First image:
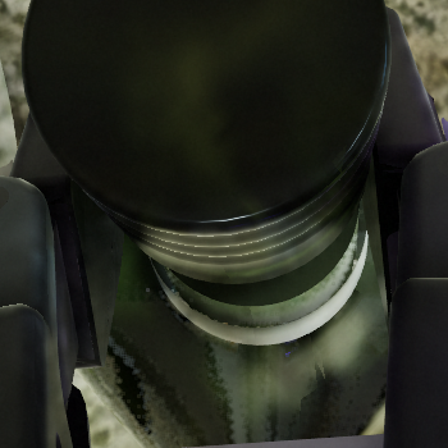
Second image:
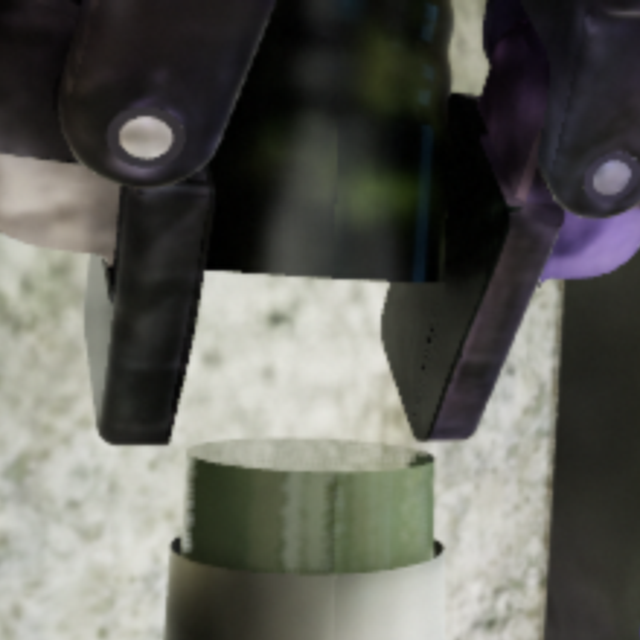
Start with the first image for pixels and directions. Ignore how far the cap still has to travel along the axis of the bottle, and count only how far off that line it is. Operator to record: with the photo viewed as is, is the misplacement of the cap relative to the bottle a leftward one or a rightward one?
Leftward
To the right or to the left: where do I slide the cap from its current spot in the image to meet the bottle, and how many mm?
To the right, 1 mm
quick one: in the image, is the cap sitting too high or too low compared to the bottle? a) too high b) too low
a
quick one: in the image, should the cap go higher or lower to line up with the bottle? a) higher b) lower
b
